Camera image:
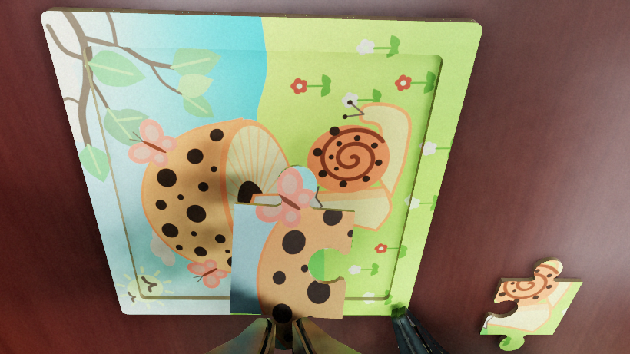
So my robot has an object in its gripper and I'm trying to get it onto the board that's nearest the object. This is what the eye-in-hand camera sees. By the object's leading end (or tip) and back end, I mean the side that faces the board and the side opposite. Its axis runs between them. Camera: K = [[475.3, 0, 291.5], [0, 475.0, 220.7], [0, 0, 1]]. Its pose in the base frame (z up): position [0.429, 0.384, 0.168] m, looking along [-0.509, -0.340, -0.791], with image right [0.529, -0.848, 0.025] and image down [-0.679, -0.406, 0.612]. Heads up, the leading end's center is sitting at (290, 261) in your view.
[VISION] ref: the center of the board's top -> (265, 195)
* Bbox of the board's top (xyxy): [82, 42, 444, 297]
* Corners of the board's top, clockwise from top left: (82, 42), (444, 51), (388, 297), (141, 296)
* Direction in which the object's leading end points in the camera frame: [-0.03, -0.31, 0.95]
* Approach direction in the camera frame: [-0.02, -0.61, 0.79]
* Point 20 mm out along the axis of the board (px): (264, 225)
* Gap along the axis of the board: 41.0 mm
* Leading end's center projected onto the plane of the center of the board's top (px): (288, 195)
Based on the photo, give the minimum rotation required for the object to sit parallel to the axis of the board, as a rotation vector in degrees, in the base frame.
[10, -17, 0]
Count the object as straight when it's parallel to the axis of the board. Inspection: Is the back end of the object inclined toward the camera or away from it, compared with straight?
The back end is inclined 19.9° toward the camera.
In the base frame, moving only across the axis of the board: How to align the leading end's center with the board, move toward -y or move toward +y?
+y
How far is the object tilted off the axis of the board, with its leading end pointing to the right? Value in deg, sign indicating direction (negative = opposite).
0.2
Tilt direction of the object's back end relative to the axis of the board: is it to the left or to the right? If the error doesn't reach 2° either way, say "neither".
neither
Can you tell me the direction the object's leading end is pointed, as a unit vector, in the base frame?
[-0.29, -0.18, -0.94]
